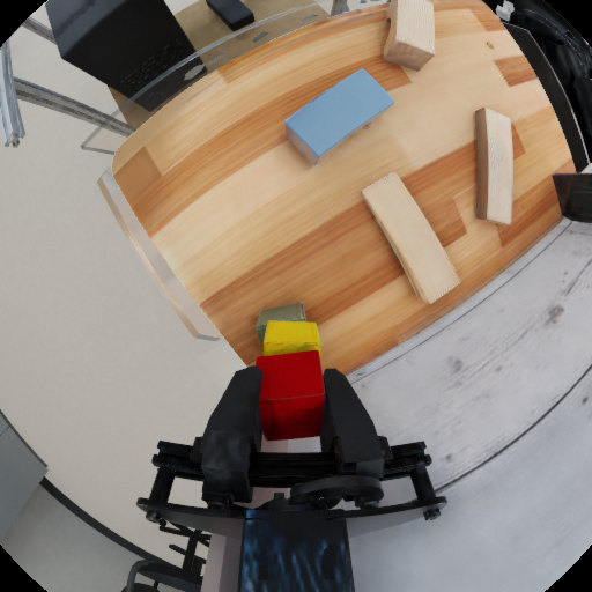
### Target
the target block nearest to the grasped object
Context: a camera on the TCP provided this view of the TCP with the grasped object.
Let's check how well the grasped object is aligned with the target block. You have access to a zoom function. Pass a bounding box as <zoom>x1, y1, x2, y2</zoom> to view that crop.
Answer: <zoom>210, 300, 350, 440</zoom>
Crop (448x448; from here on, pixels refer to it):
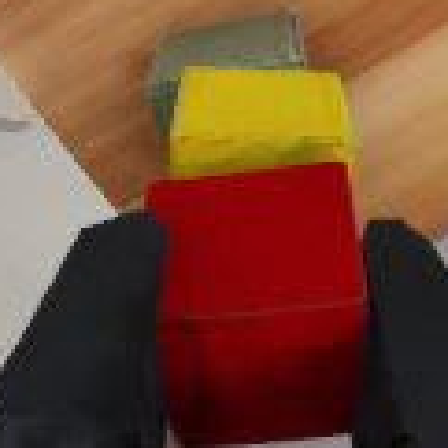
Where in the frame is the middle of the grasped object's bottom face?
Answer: x=259, y=240
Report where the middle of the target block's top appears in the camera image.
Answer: x=259, y=218
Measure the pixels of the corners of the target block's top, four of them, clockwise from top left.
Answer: x=168, y=134, x=357, y=141, x=341, y=290, x=170, y=285
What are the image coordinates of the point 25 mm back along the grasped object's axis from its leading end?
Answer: x=261, y=363
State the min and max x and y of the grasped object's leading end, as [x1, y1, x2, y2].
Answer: [145, 157, 361, 309]
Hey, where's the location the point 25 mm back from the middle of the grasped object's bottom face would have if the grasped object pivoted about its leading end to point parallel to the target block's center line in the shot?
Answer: x=260, y=344
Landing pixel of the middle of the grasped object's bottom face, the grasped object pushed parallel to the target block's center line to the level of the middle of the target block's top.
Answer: x=259, y=219
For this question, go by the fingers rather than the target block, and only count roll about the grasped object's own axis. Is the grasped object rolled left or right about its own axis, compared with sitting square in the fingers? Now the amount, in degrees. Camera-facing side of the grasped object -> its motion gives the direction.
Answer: left, 10°
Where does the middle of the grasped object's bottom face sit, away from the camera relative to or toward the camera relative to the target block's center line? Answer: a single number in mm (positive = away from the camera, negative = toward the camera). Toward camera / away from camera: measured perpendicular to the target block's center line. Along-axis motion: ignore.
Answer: +0.3
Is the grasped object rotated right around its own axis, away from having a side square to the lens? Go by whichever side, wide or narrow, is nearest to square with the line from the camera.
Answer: no
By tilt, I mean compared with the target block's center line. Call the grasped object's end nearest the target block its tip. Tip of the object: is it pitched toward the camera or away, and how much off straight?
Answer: Toward, 8°
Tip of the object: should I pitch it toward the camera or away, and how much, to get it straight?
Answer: Away, 8°
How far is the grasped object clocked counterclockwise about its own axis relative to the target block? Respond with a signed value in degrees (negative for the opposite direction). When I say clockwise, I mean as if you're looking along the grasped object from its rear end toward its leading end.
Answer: +11
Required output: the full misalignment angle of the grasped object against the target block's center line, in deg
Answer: 8°
